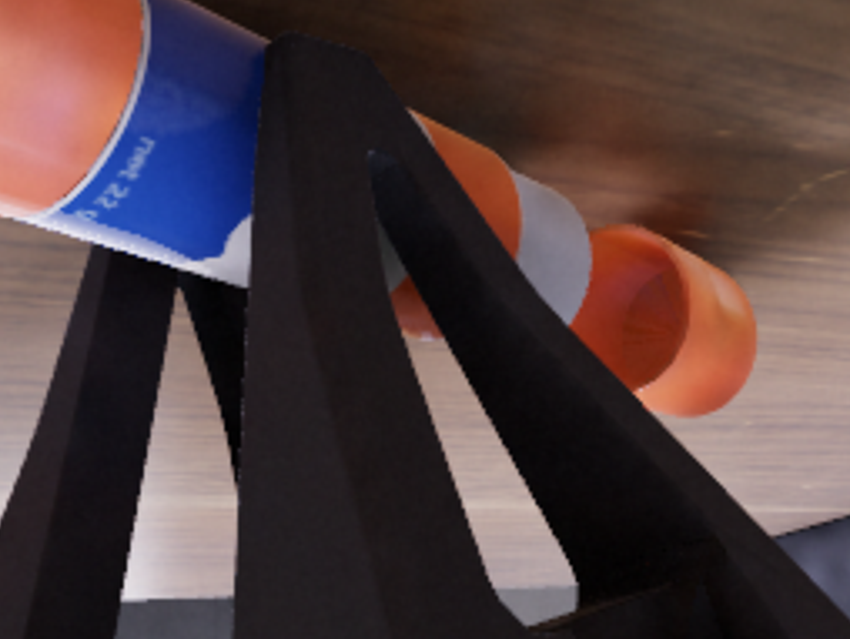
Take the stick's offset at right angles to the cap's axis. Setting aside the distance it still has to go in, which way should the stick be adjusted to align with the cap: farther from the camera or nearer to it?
Farther

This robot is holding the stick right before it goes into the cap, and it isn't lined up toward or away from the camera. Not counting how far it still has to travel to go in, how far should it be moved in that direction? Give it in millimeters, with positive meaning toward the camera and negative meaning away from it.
-1.8 mm

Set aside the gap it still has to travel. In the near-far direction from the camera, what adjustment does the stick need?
Move it farther from the camera.
